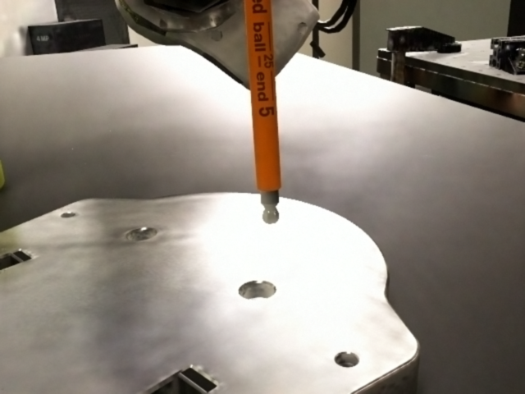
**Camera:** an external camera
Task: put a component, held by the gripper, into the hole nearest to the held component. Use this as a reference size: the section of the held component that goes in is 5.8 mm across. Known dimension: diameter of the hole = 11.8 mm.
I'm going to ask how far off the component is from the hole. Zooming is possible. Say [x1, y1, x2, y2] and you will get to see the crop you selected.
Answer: [160, 70, 420, 330]
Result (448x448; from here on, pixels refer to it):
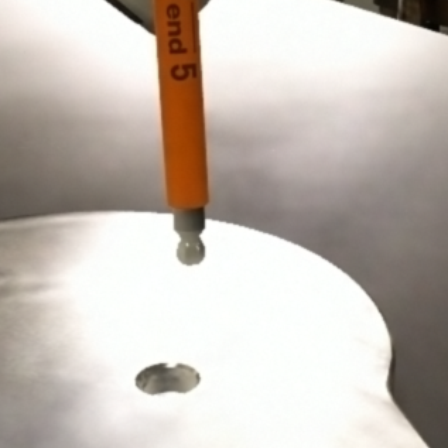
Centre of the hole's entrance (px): [167, 379]
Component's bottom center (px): [191, 262]
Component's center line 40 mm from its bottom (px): [178, 45]
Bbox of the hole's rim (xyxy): [138, 364, 197, 395]
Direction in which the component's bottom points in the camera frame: [0.06, 0.96, 0.28]
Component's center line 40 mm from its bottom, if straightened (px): [182, 48]
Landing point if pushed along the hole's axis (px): [196, 387]
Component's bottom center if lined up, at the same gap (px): [160, 255]
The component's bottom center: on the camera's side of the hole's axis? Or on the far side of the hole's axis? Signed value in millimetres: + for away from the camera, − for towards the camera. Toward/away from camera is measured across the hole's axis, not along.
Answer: -3.8
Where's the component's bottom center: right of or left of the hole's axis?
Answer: Right
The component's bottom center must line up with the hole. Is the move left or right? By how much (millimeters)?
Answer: Left, 5.7 mm
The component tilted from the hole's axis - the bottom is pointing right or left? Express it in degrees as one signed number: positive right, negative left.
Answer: 1
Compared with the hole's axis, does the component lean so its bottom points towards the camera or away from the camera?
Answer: Towards
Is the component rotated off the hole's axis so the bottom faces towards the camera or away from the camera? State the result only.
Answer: Towards
